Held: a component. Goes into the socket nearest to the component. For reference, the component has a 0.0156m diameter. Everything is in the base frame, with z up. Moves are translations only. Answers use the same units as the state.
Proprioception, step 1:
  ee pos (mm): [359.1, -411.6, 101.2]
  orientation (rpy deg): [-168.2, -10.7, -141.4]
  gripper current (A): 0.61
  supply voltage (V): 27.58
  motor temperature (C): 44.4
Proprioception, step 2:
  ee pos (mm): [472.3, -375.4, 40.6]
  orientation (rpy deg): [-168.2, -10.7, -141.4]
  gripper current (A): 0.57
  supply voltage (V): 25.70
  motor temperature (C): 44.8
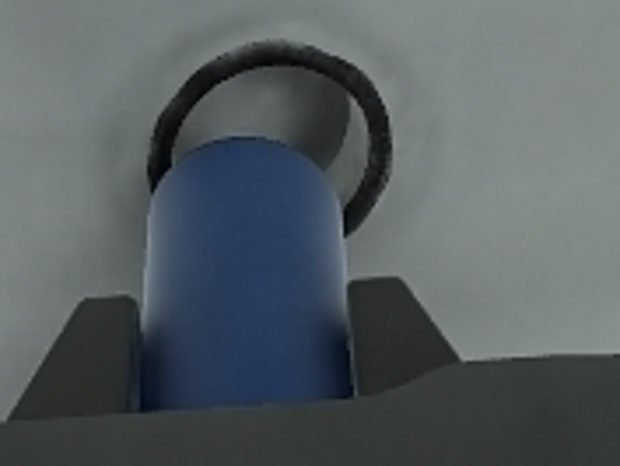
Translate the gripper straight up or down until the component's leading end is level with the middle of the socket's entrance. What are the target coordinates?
[472.3, -375.4, 34.8]
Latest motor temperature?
44.8 C
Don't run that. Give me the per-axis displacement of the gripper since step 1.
[113.2, 36.2, -60.6]
